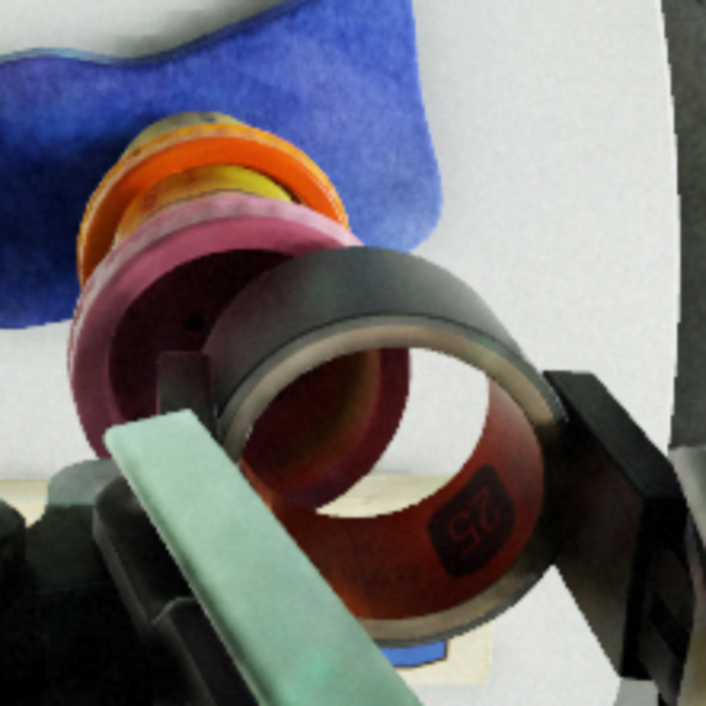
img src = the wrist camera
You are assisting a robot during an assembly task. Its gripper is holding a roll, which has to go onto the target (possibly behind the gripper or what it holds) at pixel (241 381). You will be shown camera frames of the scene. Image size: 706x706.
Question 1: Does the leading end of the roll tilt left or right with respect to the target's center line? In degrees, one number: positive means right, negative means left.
1
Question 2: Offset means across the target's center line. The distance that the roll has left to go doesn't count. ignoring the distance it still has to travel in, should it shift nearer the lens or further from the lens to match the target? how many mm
nearer the lens, 7 mm
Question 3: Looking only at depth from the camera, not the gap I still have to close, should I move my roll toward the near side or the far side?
Toward the near side.
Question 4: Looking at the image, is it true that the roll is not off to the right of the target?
No
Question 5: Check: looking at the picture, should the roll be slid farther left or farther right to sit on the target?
Farther left
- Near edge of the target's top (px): [187, 226]
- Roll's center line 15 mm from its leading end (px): [374, 446]
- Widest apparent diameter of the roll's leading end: 324 px
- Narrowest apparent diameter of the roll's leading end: 295 px
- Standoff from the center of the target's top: 3 mm
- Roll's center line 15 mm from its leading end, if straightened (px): [376, 447]
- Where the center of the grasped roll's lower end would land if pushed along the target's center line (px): [351, 390]
